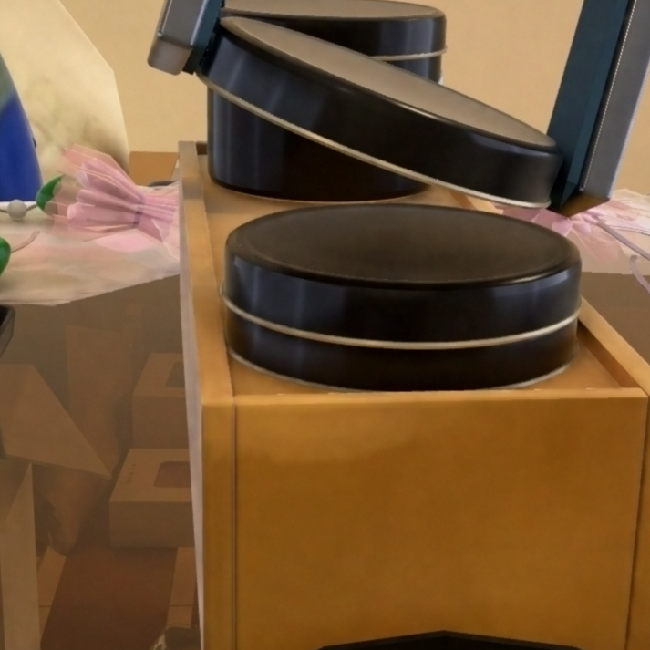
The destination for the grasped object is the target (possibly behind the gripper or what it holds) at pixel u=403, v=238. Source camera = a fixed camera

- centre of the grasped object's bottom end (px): x=374, y=136
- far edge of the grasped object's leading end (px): x=374, y=114
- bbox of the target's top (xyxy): [224, 201, 580, 284]
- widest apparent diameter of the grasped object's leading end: 378 px
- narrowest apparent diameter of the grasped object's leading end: 48 px
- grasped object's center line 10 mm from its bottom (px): x=394, y=83
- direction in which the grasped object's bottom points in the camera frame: [-0.35, 0.90, 0.26]
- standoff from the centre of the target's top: 18.8 mm
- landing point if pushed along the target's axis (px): x=371, y=239
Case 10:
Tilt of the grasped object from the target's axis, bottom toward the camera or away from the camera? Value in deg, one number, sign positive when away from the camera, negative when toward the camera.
-2.3
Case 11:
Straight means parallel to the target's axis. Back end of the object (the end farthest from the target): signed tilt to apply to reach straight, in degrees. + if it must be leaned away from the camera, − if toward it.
-2.3°
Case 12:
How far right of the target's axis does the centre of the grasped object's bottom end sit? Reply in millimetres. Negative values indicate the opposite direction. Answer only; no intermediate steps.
-5.9
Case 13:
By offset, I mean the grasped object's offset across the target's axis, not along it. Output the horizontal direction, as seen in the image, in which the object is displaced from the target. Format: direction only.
left
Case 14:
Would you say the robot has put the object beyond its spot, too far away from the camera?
No
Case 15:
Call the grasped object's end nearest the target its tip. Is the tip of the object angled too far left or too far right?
Too far left
